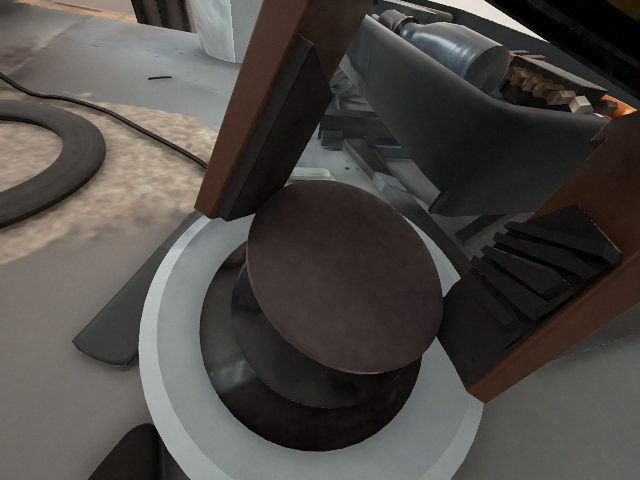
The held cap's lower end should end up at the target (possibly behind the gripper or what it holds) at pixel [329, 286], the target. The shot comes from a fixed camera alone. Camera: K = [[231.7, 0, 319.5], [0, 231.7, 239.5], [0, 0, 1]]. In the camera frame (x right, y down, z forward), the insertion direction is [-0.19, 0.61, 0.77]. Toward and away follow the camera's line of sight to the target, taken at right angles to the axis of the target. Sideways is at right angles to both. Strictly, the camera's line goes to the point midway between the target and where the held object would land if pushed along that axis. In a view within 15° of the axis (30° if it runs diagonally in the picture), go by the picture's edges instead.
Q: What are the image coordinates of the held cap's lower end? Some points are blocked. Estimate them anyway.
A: [349, 260]

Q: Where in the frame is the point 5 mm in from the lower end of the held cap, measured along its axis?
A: [357, 251]

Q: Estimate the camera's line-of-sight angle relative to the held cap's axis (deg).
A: 41.5°

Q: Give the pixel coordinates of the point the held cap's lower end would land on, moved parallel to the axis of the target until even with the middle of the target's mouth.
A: [334, 288]

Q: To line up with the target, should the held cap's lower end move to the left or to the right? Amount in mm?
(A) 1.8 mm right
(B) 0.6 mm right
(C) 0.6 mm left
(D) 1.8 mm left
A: D
